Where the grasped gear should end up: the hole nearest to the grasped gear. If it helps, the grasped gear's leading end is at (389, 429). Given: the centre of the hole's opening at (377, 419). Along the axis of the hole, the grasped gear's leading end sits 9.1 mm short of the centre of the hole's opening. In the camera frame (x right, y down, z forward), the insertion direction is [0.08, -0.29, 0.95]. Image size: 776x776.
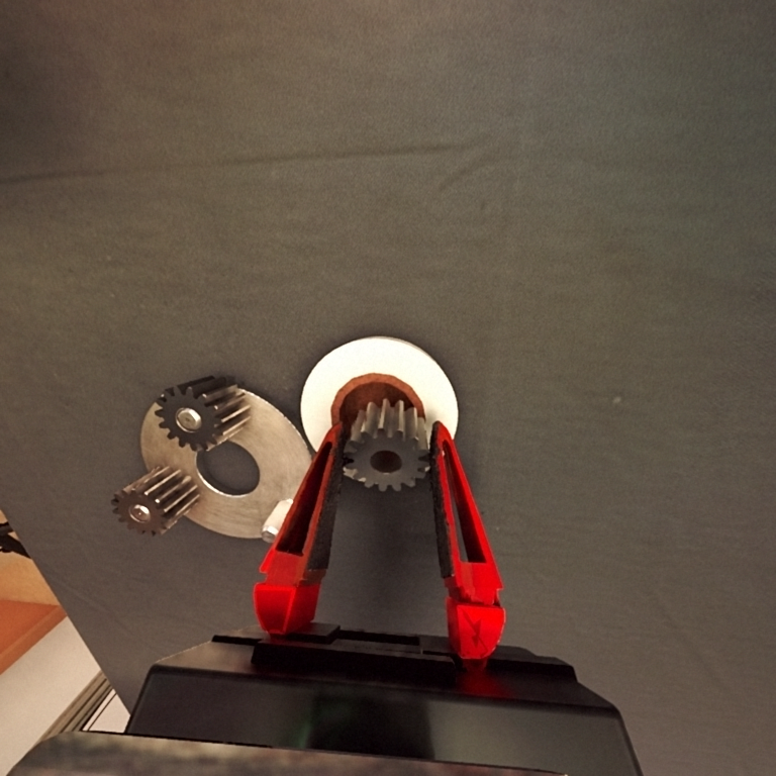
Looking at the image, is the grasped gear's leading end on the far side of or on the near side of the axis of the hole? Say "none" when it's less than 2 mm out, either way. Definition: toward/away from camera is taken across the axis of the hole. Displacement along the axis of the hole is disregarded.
none
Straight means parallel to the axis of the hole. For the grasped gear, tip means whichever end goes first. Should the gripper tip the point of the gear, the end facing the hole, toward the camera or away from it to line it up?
Away from it
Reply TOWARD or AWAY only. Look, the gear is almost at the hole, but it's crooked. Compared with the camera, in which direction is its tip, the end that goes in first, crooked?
TOWARD
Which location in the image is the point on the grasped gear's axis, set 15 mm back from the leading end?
(387, 447)
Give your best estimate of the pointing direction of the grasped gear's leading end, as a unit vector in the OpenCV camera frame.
[0.07, -0.47, 0.88]
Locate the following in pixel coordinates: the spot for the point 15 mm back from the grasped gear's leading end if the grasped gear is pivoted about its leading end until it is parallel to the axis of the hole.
(387, 443)
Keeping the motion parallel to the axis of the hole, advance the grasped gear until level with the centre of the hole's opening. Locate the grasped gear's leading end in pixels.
(390, 422)
